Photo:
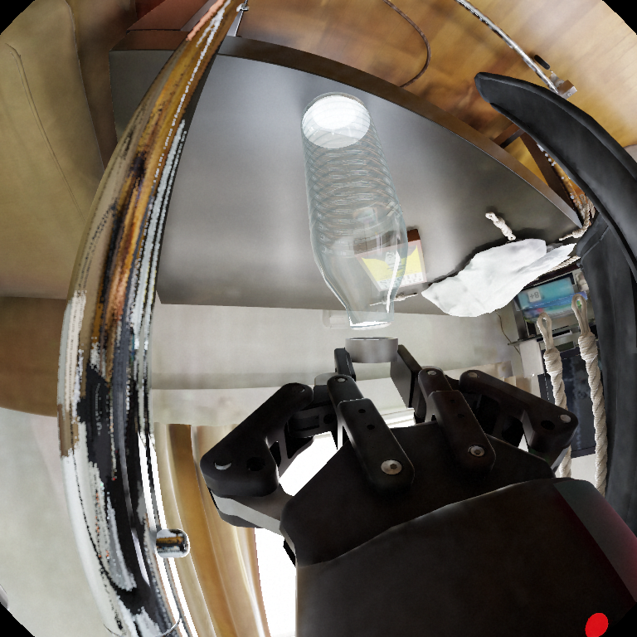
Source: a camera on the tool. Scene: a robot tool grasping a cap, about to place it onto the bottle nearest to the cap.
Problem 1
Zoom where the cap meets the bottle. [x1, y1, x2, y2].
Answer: [320, 300, 420, 400]
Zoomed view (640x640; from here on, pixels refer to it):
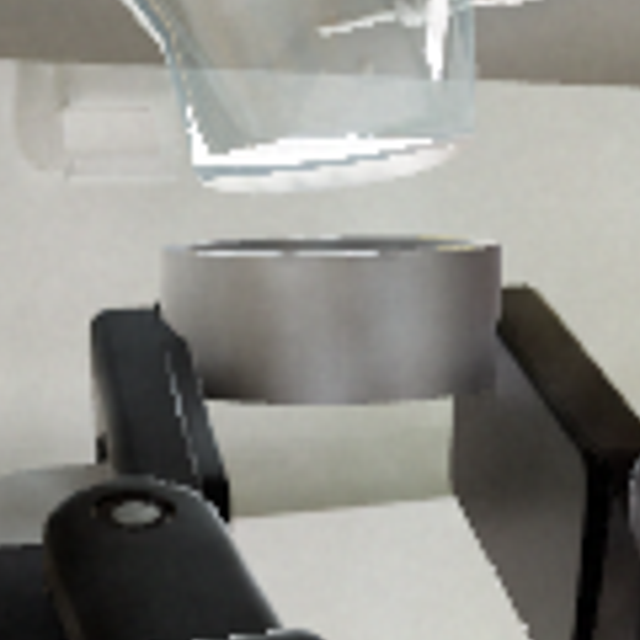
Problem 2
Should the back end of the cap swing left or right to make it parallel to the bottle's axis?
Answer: right
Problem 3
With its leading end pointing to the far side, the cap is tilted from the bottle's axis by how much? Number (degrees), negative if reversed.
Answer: -14
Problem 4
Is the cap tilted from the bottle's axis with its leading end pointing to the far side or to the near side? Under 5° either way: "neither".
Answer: near side
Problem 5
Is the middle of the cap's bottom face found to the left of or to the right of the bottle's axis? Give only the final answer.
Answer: left
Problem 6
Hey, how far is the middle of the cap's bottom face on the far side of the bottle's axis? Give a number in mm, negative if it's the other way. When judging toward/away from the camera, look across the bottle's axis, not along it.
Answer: 0.2
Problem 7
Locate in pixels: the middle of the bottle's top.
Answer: (336, 156)
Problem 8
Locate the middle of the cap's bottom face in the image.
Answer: (330, 244)
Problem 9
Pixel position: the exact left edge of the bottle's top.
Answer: (193, 177)
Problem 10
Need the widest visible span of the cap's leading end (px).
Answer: 340
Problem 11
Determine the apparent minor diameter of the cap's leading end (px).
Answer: 18
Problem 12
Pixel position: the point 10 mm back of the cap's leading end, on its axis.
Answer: (331, 359)
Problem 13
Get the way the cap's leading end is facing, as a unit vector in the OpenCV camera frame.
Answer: [-0.02, -1.00, 0.02]
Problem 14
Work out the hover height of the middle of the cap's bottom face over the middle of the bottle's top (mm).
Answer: 7.6
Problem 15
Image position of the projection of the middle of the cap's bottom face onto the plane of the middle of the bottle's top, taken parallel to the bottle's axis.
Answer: (318, 159)
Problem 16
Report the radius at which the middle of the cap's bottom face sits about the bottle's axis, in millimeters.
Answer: 1.6
